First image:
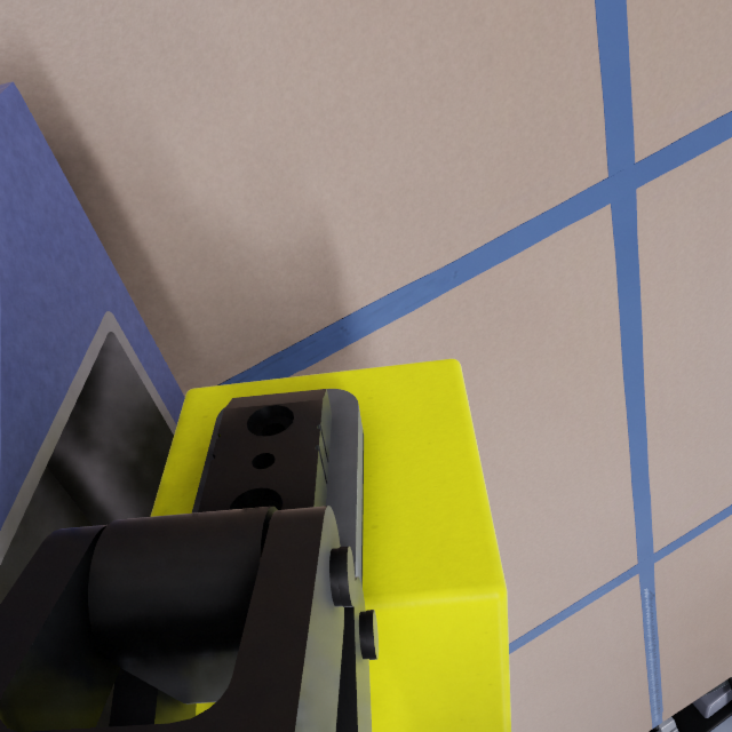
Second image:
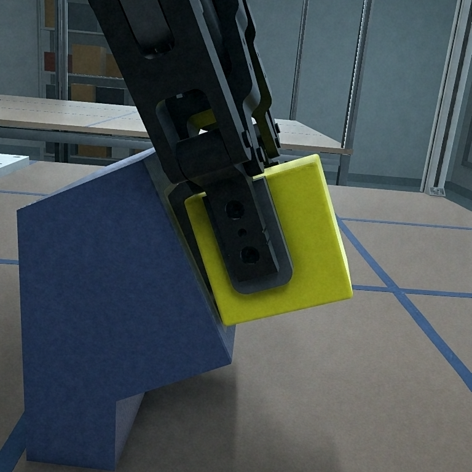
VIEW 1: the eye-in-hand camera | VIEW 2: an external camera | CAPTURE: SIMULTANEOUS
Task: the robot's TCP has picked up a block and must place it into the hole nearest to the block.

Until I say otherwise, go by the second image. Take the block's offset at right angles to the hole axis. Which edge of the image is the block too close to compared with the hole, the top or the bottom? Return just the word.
bottom

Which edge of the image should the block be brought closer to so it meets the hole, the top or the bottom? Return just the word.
top

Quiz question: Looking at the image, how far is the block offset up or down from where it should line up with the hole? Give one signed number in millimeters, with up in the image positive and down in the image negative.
-4.5 mm

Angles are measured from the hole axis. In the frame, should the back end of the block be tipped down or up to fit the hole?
up

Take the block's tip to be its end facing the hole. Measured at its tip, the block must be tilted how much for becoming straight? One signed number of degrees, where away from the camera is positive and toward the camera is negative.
-4°

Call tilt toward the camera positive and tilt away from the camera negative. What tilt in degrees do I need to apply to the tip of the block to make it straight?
+4°

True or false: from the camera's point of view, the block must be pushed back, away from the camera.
True

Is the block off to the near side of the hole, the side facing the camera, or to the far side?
near

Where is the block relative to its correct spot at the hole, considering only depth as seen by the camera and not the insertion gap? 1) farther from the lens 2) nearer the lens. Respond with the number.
2
